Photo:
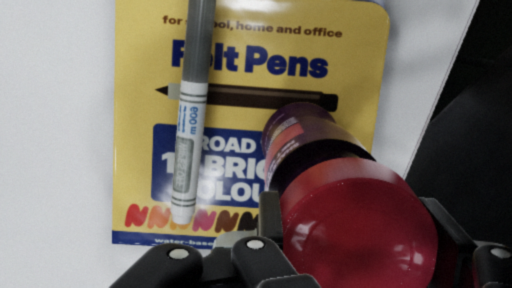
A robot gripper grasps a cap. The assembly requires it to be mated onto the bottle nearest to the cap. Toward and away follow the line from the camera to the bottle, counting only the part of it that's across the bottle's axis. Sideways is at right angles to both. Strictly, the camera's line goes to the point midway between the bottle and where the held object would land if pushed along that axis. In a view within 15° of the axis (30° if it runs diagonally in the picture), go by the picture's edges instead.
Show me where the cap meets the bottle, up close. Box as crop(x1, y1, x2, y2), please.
crop(230, 38, 480, 288)
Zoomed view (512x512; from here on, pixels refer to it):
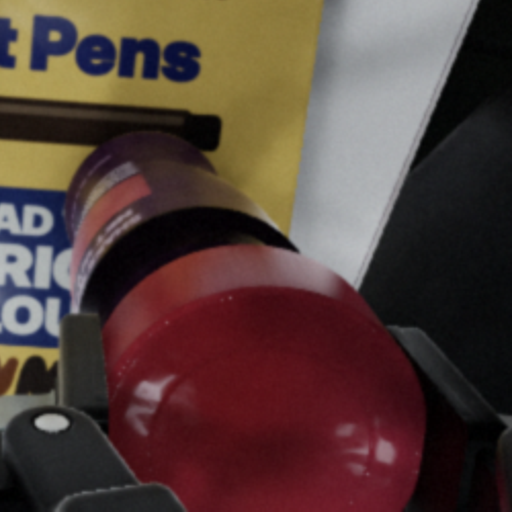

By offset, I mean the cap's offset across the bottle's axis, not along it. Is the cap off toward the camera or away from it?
toward

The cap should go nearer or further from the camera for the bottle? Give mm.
Further, 3.1 mm.

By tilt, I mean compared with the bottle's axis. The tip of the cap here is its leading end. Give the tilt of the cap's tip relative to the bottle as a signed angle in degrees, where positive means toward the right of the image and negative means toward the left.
+3°
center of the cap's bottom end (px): (238, 386)
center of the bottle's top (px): (210, 346)
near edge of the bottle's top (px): (163, 252)
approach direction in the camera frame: [-0.03, -0.26, 0.97]
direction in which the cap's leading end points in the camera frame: [0.03, -0.27, 0.96]
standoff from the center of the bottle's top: 25.1 mm
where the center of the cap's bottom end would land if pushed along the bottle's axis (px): (210, 330)
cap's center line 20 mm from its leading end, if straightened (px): (267, 444)
